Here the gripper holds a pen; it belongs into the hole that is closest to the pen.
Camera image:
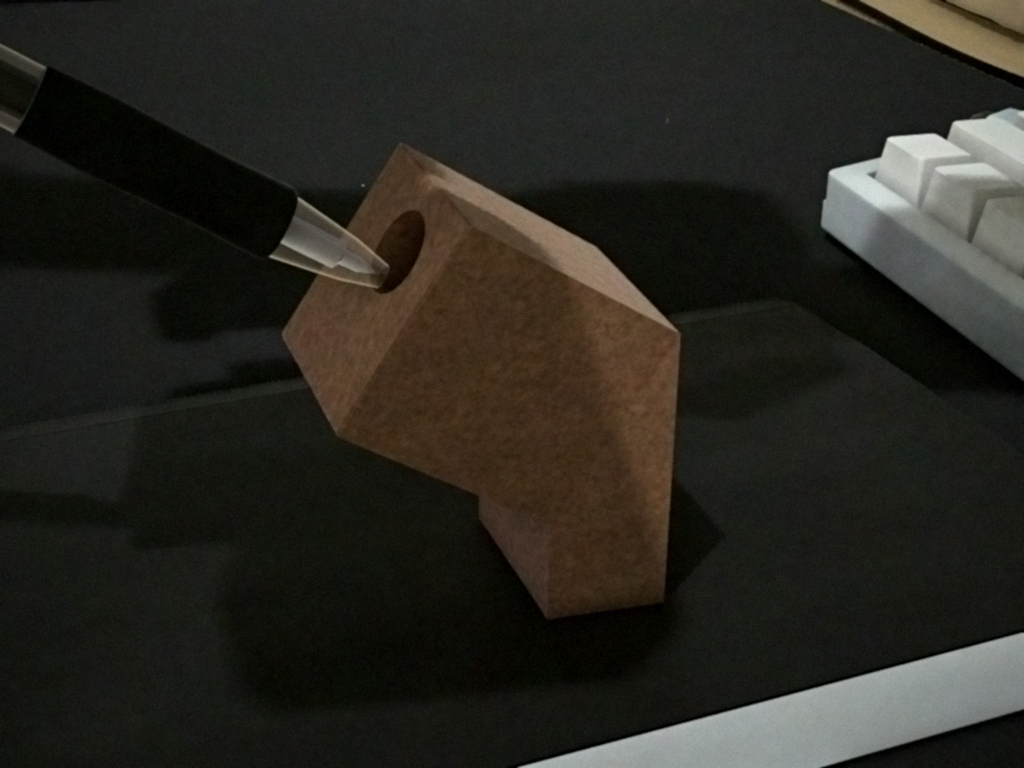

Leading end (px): (382, 276)
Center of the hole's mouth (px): (397, 251)
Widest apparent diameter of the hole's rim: 92 px
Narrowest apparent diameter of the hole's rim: 42 px
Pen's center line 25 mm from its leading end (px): (229, 200)
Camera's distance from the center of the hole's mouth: 26.2 cm
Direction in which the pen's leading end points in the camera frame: [0.83, 0.41, 0.38]
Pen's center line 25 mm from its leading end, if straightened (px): (236, 206)
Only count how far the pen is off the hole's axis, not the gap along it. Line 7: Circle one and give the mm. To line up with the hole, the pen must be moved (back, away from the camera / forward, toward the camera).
Back, away from the camera, 2.1 mm
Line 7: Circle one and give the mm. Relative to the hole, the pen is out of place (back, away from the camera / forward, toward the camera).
Forward, toward the camera, 2.1 mm
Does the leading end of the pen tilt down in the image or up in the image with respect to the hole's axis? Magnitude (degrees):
Down, 1°
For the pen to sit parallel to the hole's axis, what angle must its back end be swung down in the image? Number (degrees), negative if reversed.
1
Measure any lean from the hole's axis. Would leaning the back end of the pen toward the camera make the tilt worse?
No
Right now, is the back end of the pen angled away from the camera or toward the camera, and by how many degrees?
Away from the camera, 10 degrees
